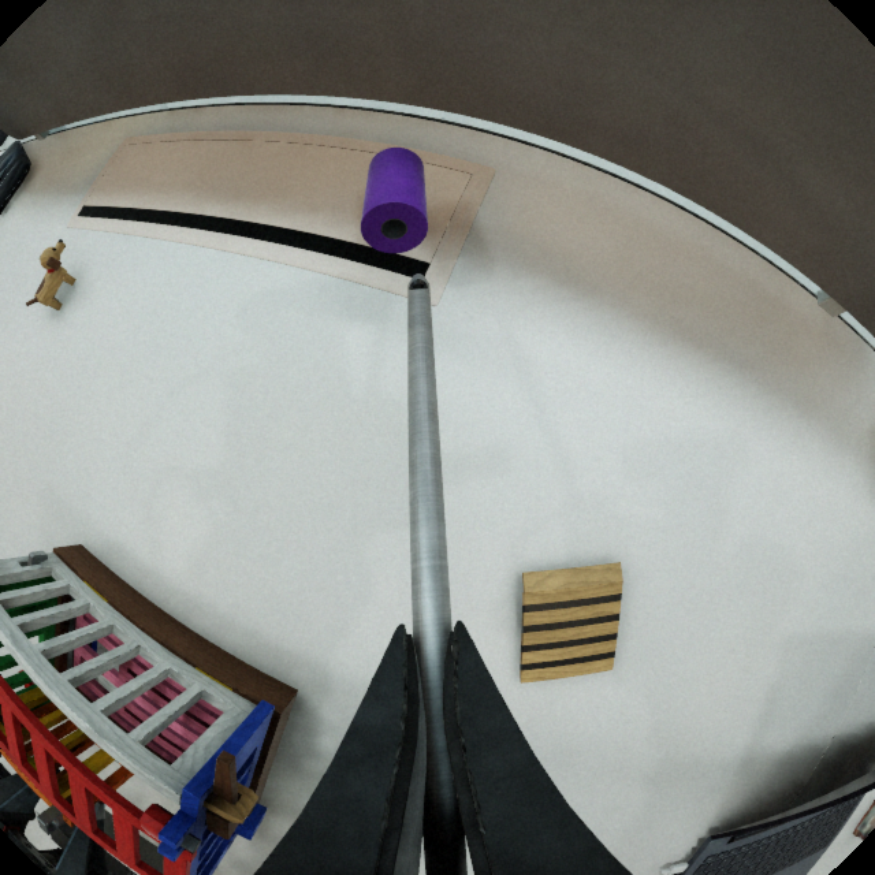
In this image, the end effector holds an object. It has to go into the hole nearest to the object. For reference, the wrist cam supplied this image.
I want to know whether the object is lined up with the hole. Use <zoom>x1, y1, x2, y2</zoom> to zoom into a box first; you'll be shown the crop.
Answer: <zoom>330, 200, 500, 370</zoom>
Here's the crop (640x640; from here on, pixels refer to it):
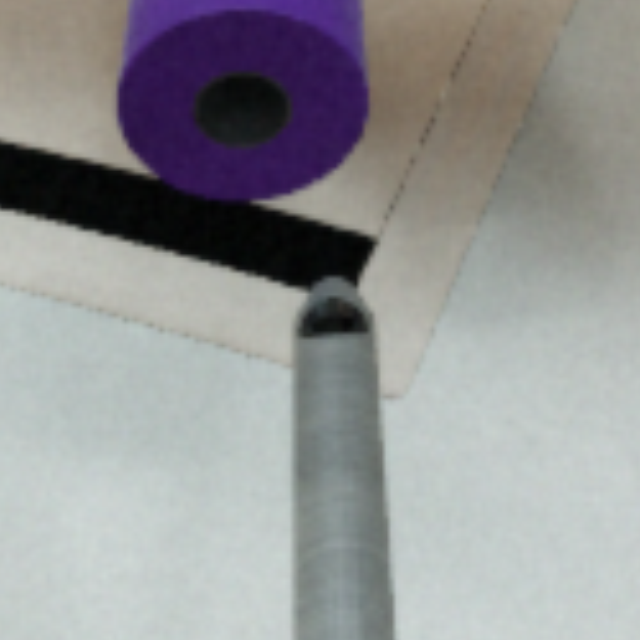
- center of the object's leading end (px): (333, 294)
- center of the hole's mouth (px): (242, 110)
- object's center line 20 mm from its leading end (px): (337, 412)
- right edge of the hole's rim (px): (288, 109)
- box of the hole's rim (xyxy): [196, 74, 287, 144]
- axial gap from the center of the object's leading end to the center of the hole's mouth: 34.5 mm
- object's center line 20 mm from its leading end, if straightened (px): (339, 441)
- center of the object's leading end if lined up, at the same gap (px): (237, 309)
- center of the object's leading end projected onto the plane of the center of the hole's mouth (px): (326, 96)
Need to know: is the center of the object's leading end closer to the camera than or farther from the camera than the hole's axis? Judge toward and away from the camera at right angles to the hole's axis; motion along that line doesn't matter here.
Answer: closer
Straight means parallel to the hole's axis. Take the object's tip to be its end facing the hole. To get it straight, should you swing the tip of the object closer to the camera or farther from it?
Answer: closer
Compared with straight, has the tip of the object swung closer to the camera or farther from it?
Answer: farther
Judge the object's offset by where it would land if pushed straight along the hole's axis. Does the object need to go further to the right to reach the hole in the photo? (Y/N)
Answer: N
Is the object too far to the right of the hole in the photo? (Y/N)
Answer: Y
